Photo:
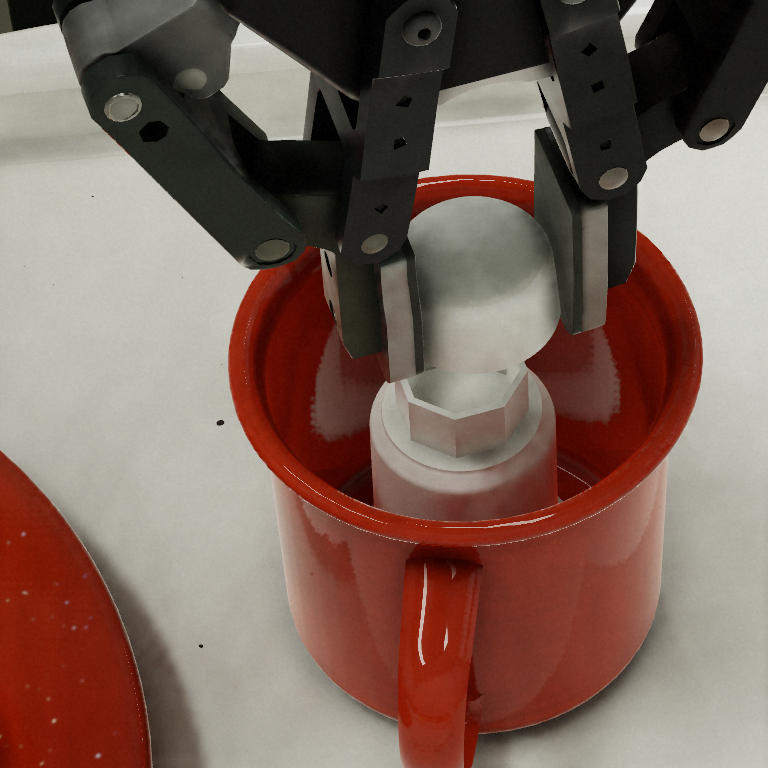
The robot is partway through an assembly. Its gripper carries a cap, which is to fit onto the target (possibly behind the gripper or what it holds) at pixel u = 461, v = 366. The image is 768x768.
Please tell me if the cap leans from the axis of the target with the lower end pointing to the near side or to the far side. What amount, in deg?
Far side, 1°
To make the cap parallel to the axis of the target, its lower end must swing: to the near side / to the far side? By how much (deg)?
Near side, 1°
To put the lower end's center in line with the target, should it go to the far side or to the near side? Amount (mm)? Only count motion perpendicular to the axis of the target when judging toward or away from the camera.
Far side, 10.1 mm
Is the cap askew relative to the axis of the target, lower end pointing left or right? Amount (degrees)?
Right, 1°
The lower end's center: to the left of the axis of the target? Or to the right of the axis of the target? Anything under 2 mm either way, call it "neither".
Right
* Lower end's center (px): (475, 306)
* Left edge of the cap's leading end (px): (389, 310)
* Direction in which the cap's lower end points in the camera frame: [0.06, 0.62, 0.79]
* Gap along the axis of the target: 29.9 mm
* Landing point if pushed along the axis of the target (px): (478, 406)
